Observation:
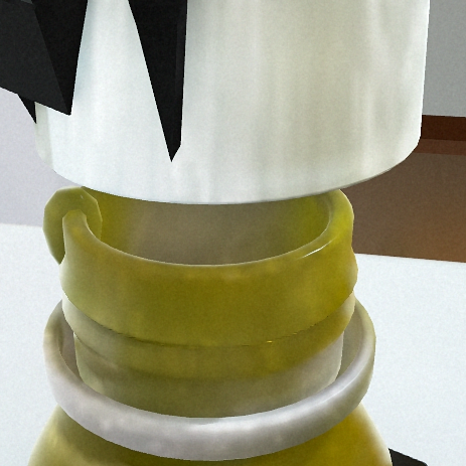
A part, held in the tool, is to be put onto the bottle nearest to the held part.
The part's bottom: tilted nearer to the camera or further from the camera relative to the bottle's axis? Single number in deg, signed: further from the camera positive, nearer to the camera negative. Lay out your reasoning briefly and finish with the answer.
Bottom at [226, 132]
10 mm back along its center line: [223, 8]
If it were straight, that would be at [226, 9]
The difference has a component of 1.6 px further from the camera
At about 3.26 px/mm, that's 1.6 / 3.26 = 0.5 mm
Its top leans asin(0.5 / 10) = 3° that way, so its bottom points nearer to the camera
So: -3
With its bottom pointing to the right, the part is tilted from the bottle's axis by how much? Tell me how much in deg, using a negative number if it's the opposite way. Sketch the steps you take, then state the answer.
Bottom at [226, 132]
10 mm back along its center line: [223, 8]
If it were straight, that would be at [226, 9]
The difference has a component of 3.3 px to the left
At about 12.89 px/mm, that's 3.3 / 12.89 = 0.3 mm
Its top leans asin(0.3 / 10) = 2° that way, so its bottom points to the right
So: 2
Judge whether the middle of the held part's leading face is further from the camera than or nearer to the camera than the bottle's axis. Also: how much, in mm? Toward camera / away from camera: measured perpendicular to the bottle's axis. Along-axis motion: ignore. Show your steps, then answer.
Bottom at [226, 132], bottle at [197, 199]
Gap along the axis ≈ 6.9 mm
Pushed straight on, it lands at [225, 207]
Its miss has a component of 8.7 px nearer to the camera
Scale that way ≈ 4.89 px/mm
Offset = 8.7 / 4.89 = 1.8 mm
So: Nearer, 1.8 mm
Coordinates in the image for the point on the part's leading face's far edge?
[224, 82]
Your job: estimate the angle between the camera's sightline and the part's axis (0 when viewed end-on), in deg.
72°
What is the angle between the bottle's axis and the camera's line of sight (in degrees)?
65°
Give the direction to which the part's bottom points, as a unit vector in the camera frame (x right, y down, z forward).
[0.04, 0.87, 0.50]
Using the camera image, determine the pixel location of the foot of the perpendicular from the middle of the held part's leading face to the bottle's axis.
[196, 125]
